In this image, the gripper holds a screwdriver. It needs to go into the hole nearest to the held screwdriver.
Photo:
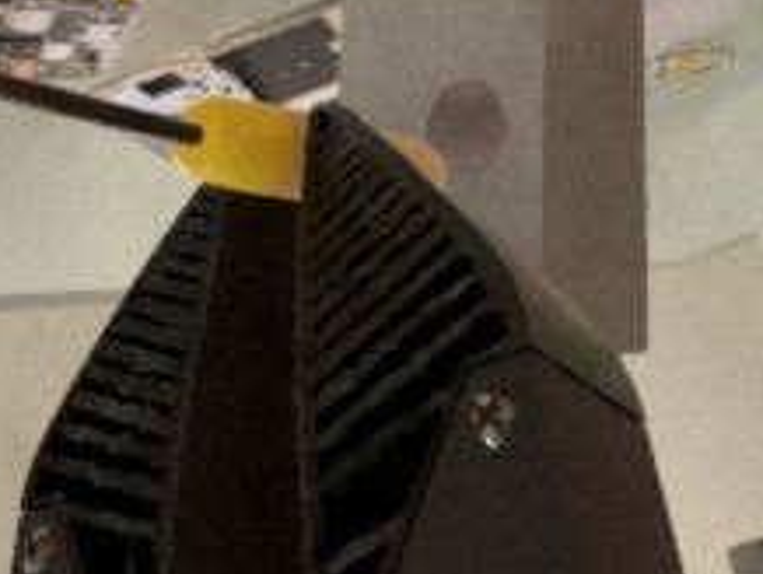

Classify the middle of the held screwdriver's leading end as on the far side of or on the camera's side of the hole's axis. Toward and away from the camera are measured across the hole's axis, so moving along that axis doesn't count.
camera's side
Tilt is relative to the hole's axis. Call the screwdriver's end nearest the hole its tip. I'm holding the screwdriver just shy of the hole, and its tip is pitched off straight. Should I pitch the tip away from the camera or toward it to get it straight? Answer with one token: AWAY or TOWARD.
TOWARD
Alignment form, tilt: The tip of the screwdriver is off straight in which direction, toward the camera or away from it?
The tip is off straight by 8° away from the camera.
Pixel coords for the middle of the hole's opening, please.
[466, 126]
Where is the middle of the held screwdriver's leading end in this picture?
[421, 179]
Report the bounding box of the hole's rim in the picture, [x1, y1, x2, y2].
[431, 85, 503, 167]
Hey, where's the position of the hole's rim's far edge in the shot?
[432, 119]
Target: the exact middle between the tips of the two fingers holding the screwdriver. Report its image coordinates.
[301, 128]
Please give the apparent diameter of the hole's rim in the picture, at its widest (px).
83 px
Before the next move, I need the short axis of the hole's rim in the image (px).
71 px
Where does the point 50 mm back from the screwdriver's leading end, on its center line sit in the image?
[254, 147]
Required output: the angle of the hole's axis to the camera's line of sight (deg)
33°
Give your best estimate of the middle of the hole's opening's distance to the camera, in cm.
17.9 cm
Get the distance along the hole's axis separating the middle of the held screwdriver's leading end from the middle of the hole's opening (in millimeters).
17 mm
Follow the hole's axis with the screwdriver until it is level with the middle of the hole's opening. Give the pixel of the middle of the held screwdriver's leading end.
[471, 187]
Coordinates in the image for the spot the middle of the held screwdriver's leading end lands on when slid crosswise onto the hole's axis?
[417, 113]
